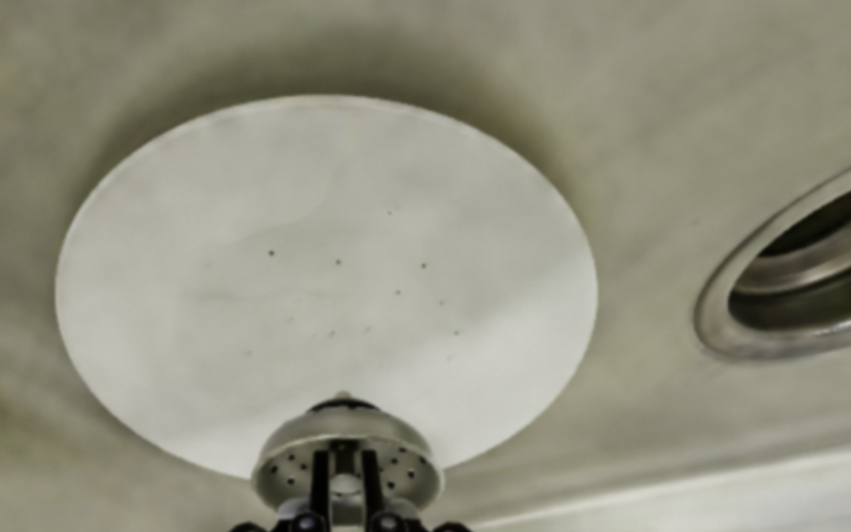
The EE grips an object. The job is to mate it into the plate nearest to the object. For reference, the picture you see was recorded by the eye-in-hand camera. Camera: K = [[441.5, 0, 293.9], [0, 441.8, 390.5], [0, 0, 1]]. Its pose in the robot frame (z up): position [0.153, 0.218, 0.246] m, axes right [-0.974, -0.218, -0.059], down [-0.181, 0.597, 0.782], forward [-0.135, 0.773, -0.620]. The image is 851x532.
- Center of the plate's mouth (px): [323, 376]
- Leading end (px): [342, 393]
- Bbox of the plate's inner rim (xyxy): [84, 123, 585, 482]
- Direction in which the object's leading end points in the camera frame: [0.05, -0.77, 0.64]
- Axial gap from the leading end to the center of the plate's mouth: 2.4 mm
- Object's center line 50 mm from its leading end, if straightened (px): [343, 487]
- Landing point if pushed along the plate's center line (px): [342, 390]
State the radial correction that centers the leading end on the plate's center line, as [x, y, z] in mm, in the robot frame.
[11.7, -7.2, 0.0]
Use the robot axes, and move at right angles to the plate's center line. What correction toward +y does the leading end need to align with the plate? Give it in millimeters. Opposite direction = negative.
-7.2
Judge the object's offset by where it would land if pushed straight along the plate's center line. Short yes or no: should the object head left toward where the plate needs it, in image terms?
Yes
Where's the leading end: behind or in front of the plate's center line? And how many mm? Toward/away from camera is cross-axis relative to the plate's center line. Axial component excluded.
Behind, 10.2 mm
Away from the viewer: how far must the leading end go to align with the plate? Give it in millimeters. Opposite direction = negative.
-10.2
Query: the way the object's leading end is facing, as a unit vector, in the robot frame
[0.01, 0.02, -1.00]
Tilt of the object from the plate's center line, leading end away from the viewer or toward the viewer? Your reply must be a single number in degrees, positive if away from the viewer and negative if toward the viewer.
1
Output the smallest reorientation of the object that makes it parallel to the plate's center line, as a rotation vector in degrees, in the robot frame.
[-1, 0, 0]
